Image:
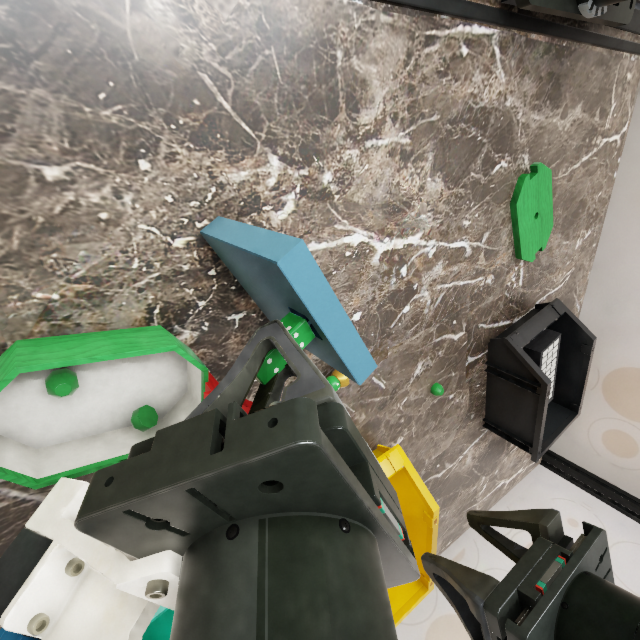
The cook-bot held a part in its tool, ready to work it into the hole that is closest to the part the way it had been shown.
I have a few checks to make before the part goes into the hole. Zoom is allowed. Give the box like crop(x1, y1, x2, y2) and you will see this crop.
crop(260, 270, 370, 380)
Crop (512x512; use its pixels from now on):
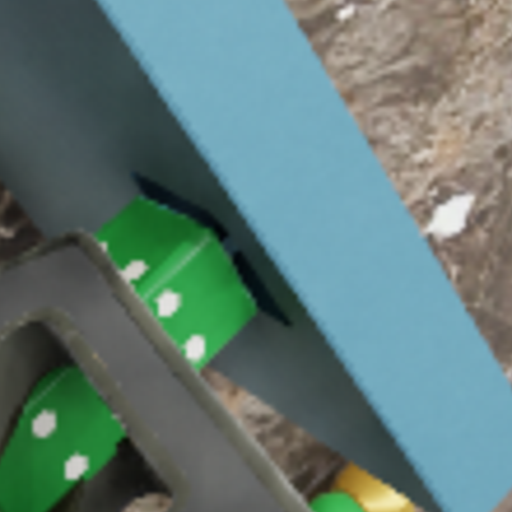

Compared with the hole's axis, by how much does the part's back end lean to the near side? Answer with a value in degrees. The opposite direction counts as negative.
6

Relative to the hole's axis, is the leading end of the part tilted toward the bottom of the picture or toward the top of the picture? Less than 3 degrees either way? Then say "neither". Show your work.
Leading end at (200, 250)
20 mm back along its center line: (70, 375)
If it were straight, that would be at (70, 378)
The difference has a component of 1.7 px toward the top of the picture
At about 9.38 px/mm, that's 1.7 / 9.38 = 0.2 mm
Its back end leans asin(0.2 / 20) = 1° that way, so its leading end points toward the bottom of the picture
Final answer: neither

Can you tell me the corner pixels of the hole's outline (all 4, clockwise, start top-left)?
(121, 164), (217, 216), (297, 332), (201, 274)

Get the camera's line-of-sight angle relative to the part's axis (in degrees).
72 degrees

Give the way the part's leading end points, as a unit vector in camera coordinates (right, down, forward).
[0.67, -0.66, 0.34]

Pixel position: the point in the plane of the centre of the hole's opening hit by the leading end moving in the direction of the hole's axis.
(210, 240)

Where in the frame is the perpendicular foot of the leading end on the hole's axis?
(198, 257)

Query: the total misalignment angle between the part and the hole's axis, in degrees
6 degrees
